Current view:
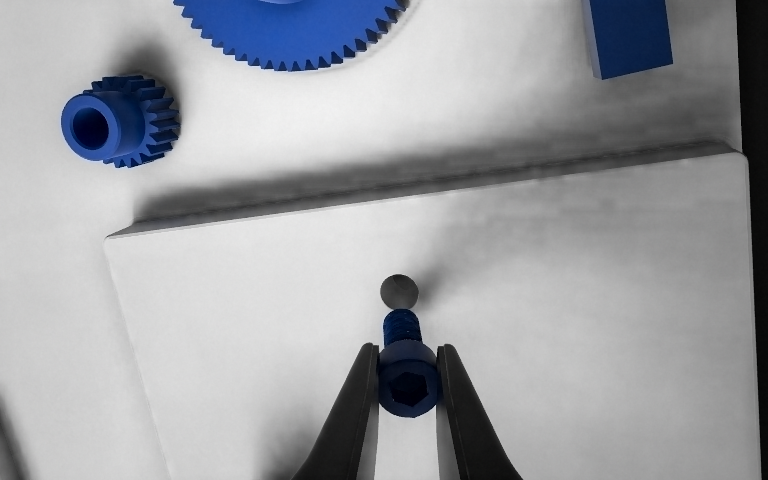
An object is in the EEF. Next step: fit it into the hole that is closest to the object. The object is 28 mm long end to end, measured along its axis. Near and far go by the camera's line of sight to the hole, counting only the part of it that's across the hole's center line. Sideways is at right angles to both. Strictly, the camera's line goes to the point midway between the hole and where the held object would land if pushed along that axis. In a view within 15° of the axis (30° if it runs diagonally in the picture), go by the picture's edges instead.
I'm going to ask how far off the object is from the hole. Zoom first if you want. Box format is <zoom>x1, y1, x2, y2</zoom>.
<zoom>290, 200, 470, 380</zoom>
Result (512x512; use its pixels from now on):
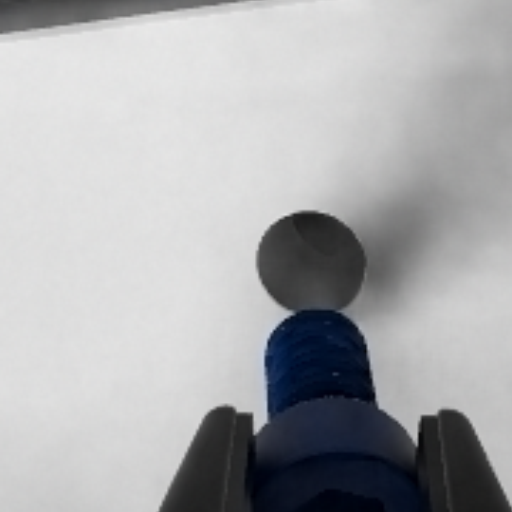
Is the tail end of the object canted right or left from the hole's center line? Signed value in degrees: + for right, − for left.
13
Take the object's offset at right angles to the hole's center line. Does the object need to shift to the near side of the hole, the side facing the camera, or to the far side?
near
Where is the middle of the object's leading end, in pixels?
(315, 352)
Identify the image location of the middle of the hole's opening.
(310, 264)
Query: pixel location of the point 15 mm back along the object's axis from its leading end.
(326, 442)
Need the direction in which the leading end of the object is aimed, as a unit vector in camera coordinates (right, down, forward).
[-0.03, -0.31, 0.95]
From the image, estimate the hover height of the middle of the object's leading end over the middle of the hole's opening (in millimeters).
6.1
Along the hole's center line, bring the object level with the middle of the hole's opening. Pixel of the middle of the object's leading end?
(329, 323)
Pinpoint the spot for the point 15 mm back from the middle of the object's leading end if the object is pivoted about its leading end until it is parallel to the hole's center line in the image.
(277, 433)
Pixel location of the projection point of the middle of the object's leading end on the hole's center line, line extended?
(296, 291)
